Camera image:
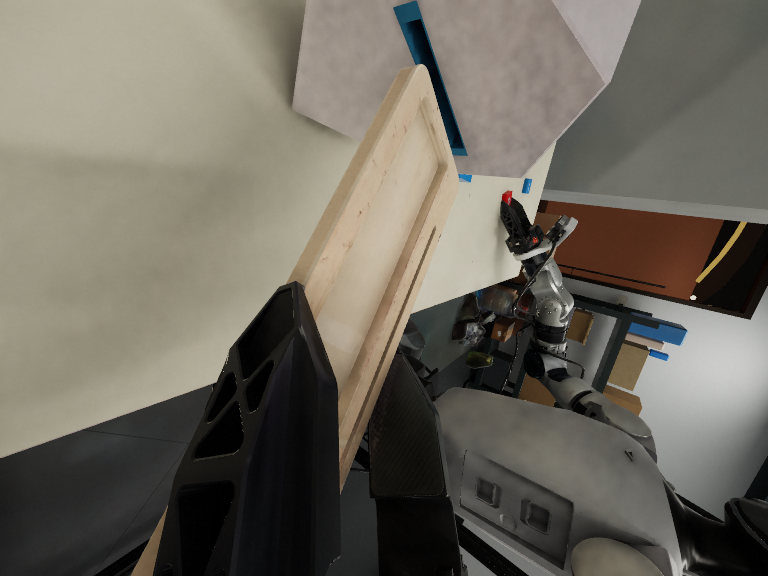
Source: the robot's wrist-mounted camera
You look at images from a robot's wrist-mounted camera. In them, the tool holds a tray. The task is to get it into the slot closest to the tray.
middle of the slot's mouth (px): (438, 97)
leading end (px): (438, 132)
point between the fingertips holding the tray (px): (358, 324)
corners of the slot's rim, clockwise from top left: (401, 23), (420, 18), (464, 148), (449, 148)
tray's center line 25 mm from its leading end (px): (418, 177)
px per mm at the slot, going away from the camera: 1.8
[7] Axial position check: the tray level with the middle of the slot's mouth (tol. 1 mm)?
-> no
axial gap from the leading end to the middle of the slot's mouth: 15.7 mm
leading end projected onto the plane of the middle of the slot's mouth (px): (451, 102)
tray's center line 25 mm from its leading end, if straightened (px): (415, 182)
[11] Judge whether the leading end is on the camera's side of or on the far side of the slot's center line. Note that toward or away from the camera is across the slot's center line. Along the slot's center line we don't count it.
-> camera's side
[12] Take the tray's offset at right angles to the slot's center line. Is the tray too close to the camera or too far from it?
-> Too close
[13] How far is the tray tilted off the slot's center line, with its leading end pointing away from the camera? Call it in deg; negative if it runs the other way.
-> 8.9
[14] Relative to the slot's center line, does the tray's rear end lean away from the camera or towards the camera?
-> towards
